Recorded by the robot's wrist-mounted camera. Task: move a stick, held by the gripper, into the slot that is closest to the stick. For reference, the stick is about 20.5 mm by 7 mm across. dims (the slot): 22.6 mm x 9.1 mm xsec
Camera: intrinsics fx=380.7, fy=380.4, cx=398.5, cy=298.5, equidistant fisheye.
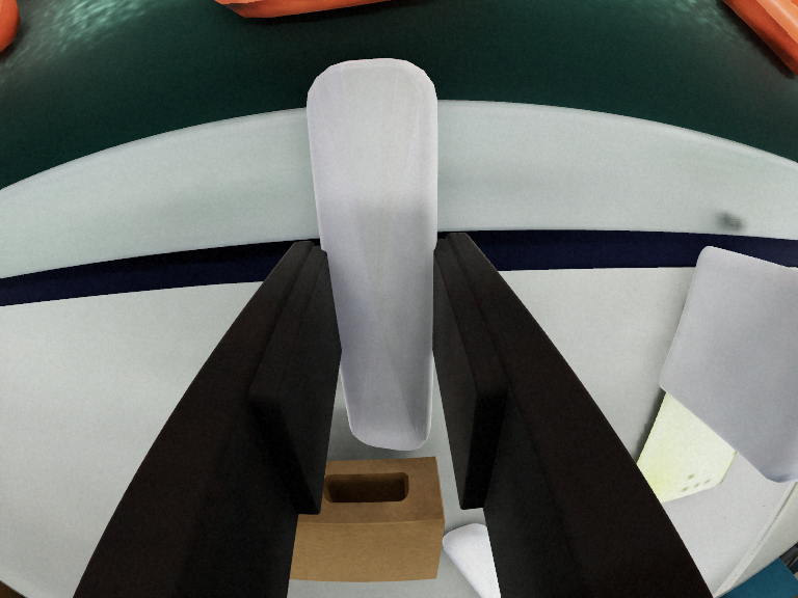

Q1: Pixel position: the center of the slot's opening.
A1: (365, 487)
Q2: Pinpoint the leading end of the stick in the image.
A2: (390, 442)
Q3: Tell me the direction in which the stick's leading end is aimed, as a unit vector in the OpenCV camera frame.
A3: [0.03, 0.85, 0.53]
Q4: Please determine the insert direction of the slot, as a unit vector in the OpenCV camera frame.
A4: [0.04, 0.86, 0.51]
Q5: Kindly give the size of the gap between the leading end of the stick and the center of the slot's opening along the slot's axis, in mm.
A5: 6.6
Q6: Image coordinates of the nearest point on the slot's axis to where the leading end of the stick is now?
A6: (363, 474)
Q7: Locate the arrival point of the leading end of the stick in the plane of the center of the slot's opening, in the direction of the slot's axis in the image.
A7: (392, 456)
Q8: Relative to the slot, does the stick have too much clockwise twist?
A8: Yes.
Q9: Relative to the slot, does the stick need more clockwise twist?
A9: No.
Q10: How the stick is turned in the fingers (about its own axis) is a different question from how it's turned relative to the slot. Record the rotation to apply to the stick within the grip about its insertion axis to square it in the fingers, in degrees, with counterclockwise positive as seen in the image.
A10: +13°
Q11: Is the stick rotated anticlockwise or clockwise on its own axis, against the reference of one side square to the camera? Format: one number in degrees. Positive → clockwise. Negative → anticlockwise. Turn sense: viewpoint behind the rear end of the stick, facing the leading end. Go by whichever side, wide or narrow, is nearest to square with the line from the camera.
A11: 15
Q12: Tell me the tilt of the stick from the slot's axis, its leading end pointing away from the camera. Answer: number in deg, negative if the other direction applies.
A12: 1
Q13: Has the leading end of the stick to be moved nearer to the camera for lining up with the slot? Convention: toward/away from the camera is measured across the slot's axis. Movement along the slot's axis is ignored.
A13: Yes
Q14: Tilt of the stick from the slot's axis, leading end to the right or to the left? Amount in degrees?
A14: 0°
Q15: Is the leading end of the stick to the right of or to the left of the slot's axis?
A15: Right
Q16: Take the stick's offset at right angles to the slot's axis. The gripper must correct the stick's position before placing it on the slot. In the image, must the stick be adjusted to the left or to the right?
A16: To the left
